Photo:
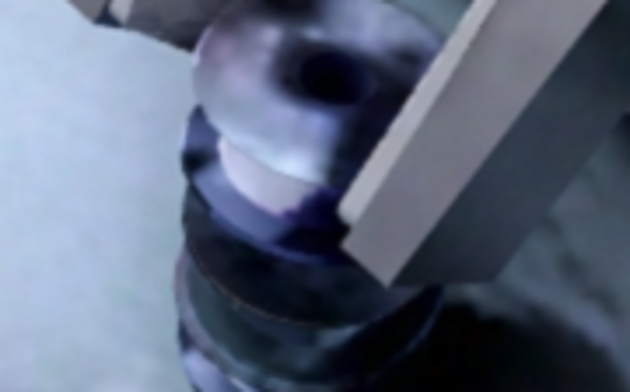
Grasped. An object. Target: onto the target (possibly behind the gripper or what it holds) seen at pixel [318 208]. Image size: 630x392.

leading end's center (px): (318, 163)
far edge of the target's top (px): (322, 101)
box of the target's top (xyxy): [182, 102, 455, 325]
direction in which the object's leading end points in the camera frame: [-0.16, 0.78, 0.60]
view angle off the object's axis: 46°
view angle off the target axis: 36°
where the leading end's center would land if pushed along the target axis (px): (316, 203)

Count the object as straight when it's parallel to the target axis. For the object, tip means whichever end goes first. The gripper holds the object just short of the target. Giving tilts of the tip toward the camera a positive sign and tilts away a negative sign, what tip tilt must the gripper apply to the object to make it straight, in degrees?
-9°

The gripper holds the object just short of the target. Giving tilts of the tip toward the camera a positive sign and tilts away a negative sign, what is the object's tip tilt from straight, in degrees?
+9°

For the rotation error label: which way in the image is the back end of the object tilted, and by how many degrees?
Right, 8°

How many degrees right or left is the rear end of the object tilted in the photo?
8° right.

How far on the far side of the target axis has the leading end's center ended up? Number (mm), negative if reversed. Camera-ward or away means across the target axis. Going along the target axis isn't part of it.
0
